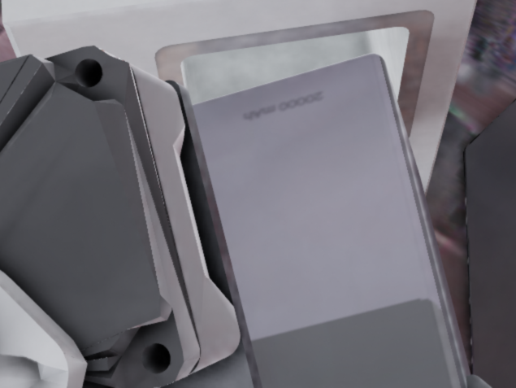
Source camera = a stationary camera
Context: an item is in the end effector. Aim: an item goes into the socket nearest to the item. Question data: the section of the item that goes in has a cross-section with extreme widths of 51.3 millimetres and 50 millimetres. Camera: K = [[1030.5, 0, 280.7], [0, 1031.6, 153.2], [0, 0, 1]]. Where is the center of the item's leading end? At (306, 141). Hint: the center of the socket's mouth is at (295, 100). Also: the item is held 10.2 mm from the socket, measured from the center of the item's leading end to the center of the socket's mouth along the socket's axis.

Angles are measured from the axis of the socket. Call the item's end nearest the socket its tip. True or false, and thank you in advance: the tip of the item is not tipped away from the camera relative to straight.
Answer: False

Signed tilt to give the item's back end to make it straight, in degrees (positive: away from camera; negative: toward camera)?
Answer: +16°

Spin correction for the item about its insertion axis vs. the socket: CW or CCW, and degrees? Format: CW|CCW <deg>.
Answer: CW 14

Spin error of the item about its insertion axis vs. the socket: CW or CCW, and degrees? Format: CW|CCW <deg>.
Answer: CCW 14

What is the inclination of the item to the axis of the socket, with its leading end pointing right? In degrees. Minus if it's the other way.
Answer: +2

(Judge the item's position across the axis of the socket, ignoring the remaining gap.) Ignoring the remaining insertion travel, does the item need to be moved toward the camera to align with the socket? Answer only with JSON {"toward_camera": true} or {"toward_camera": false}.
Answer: {"toward_camera": true}

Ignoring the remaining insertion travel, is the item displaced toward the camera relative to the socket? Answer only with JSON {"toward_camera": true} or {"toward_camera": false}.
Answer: {"toward_camera": false}

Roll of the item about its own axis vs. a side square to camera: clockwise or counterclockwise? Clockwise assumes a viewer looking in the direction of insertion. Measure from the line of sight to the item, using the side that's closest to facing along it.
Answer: Counterclockwise
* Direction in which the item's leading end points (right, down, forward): [-0.09, -0.72, 0.69]
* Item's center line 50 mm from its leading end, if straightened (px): (342, 322)
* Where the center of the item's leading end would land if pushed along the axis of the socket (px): (299, 108)
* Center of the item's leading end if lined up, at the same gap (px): (302, 134)
